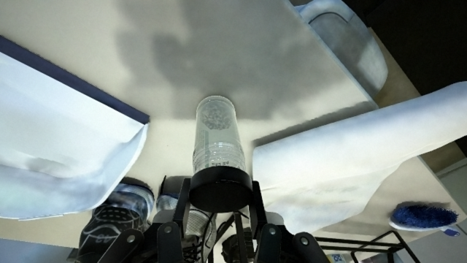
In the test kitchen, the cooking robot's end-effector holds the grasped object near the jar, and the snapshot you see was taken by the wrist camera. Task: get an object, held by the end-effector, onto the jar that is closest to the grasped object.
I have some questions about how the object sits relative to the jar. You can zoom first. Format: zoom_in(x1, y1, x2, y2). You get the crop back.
zoom_in(160, 120, 270, 230)
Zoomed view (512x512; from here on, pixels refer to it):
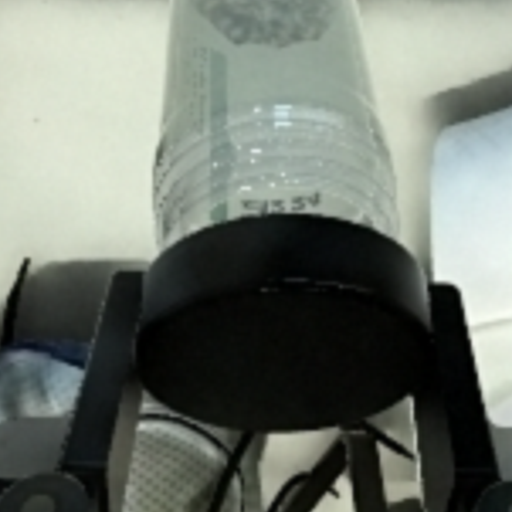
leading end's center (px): (284, 298)
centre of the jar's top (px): (280, 260)
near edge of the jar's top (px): (274, 178)
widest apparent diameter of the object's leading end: 287 px
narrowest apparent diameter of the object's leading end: 156 px
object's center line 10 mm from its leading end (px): (284, 351)
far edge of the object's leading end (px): (290, 368)
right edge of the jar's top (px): (397, 250)
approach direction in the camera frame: [-0.11, -0.62, 0.78]
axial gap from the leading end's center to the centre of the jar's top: 8.5 mm
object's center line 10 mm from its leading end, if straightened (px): (288, 349)
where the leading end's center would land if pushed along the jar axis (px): (282, 259)

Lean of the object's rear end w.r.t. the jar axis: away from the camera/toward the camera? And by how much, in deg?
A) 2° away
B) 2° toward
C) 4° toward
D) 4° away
D

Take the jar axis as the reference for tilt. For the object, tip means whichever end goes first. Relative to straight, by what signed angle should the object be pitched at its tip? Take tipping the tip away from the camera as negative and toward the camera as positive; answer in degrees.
-4°

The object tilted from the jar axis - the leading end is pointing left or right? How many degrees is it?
3° right

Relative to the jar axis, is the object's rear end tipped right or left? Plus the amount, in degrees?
3° left
